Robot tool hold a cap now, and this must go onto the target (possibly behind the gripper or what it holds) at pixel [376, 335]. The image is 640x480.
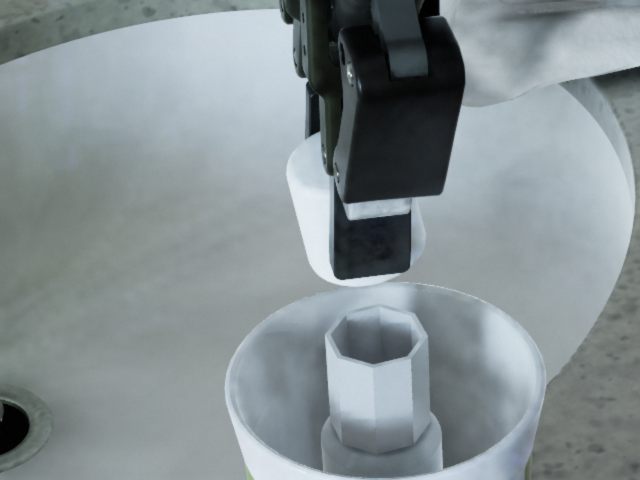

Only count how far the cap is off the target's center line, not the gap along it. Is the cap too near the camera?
No
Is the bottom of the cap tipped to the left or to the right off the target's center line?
right
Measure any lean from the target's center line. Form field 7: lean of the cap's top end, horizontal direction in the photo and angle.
Left, 9°
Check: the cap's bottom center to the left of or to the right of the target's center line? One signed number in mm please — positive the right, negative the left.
-1.4
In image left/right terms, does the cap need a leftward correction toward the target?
No
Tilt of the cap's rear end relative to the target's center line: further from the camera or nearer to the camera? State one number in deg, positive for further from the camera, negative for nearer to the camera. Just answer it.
-3
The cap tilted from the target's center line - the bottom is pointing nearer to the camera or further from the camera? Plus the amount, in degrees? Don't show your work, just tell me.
further, 3°
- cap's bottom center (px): (368, 250)
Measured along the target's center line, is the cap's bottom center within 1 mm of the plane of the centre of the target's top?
no
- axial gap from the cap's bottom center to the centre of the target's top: 14.6 mm
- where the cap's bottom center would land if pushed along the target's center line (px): (369, 290)
